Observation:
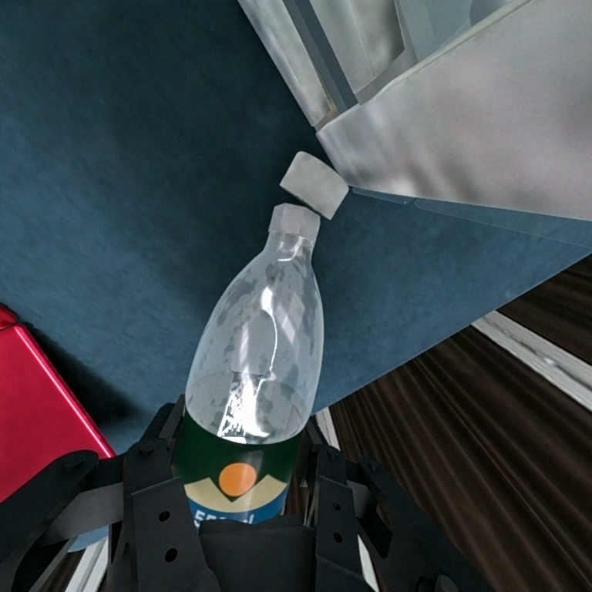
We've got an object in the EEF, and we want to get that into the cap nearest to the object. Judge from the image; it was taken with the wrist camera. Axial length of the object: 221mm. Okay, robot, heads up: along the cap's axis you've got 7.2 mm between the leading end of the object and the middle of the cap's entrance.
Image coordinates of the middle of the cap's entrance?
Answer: [305, 203]

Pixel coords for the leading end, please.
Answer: [298, 215]

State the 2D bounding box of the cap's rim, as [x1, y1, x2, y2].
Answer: [283, 187, 327, 217]

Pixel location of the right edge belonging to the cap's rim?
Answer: [327, 217]

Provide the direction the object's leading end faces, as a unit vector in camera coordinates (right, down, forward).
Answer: [0.25, -0.97, -0.02]

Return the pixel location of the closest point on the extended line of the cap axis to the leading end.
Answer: [298, 215]

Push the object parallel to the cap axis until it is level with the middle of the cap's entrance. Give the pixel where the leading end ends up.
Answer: [305, 202]

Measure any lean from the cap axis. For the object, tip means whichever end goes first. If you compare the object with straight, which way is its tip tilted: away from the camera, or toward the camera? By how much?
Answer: Away from the camera, 22 degrees

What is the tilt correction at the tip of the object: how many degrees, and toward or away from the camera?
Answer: 22° toward the camera
